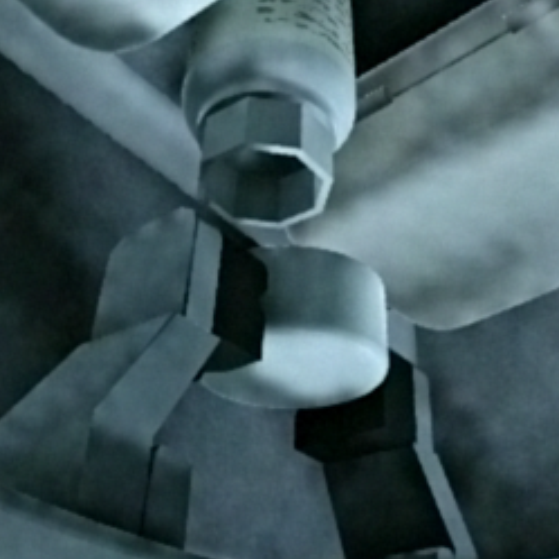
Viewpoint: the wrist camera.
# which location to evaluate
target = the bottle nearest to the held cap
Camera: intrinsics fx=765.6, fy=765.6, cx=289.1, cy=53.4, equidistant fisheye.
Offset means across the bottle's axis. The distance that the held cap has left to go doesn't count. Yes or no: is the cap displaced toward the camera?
No

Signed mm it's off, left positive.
-5 mm

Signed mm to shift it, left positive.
5 mm
